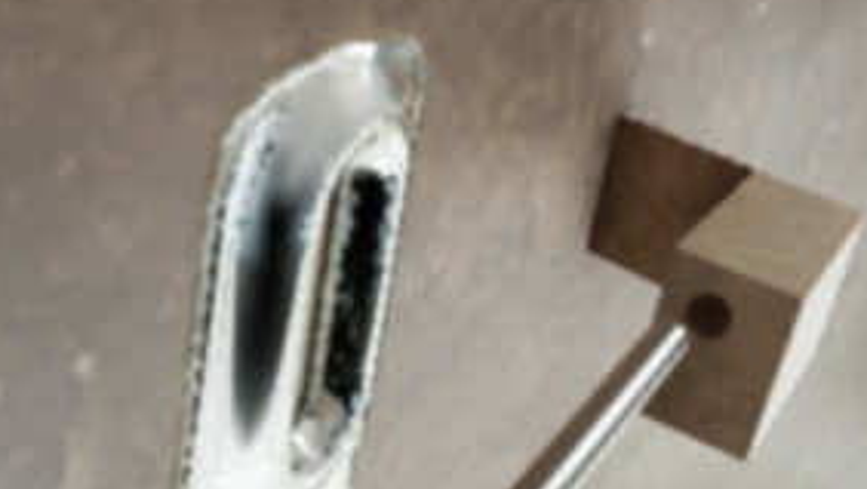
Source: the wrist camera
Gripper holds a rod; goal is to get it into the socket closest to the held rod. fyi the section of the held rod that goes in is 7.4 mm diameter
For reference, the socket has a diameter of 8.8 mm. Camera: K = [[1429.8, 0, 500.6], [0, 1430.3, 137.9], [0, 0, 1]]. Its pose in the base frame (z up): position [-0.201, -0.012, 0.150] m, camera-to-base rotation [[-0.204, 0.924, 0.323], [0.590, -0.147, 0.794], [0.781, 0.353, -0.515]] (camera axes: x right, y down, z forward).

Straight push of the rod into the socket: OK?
Not yet. Swing the rod's back end 3° up in the image, pivoting on its leading end. Shift the rod 2.3 mm right and 1.6 mm down in the image. Then push it straight in.

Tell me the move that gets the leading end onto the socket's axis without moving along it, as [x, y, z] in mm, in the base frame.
[1.0, 0.5, 2.5]

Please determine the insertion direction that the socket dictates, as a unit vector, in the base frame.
[0.00, 0.98, -0.21]

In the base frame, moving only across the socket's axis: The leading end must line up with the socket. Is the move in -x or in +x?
+x
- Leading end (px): (669,336)
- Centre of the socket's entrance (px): (708,316)
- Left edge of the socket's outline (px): (685,312)
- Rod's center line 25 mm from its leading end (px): (619,397)
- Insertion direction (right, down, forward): [0.41, -0.22, 0.89]
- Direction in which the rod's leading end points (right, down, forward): [0.41, -0.26, 0.87]
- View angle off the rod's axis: 29°
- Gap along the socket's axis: 16.4 mm
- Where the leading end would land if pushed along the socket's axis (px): (696,305)
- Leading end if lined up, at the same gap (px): (681,347)
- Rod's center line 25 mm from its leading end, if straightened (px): (620,390)
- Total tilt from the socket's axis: 3°
